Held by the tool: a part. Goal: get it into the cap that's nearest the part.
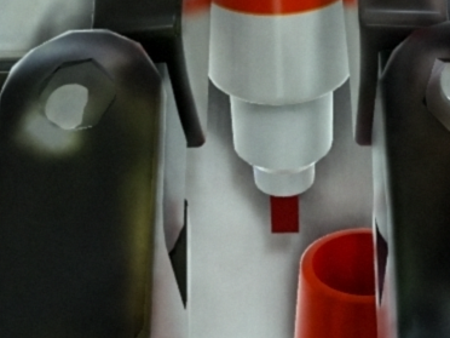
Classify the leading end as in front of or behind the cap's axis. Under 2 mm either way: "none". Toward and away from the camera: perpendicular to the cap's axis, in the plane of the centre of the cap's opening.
behind
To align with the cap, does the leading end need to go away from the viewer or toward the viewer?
toward
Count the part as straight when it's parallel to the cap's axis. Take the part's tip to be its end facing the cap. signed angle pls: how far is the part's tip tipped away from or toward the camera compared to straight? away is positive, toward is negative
+4°
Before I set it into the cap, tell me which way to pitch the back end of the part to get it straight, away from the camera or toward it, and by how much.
Away from the camera by 4°
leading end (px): x=285, y=225
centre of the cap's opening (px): x=364, y=263
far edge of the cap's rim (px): x=362, y=233
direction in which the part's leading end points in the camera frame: [0.03, 0.94, 0.34]
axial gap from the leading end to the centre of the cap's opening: 3 mm
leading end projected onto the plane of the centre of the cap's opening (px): x=286, y=249
